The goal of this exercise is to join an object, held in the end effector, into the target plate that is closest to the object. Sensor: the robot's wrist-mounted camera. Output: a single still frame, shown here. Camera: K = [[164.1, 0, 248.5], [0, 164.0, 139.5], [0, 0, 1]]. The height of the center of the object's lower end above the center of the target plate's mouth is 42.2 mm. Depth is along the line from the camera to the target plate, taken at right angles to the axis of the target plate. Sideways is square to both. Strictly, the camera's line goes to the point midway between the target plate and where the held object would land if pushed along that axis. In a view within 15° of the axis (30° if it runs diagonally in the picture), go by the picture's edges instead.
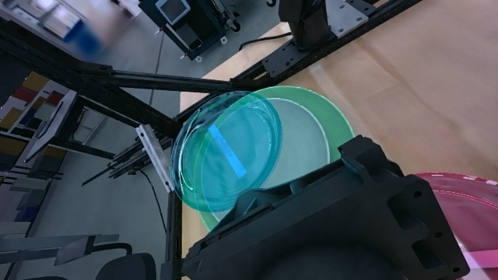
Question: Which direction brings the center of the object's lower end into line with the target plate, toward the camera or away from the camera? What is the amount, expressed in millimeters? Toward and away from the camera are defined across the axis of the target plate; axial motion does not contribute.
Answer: toward, 17.0 mm

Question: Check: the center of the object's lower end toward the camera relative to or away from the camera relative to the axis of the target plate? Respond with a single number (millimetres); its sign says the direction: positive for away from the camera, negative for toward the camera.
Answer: 17.0

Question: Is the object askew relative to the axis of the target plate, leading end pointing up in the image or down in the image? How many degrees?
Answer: down, 3°

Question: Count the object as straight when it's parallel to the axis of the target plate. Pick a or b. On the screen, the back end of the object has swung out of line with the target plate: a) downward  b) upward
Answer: b

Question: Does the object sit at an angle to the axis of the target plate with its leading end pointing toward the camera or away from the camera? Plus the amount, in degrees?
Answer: away, 3°

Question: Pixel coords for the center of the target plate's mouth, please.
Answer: (253, 157)

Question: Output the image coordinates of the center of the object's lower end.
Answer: (225, 147)

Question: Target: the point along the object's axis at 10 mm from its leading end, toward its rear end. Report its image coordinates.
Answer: (221, 144)

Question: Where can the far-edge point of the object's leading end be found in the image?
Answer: (198, 129)

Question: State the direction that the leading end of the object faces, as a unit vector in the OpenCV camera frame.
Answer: [0.41, 0.41, 0.81]

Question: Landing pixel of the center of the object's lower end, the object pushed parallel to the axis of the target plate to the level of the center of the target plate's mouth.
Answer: (242, 157)

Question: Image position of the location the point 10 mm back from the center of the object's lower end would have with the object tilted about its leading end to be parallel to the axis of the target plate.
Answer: (220, 144)
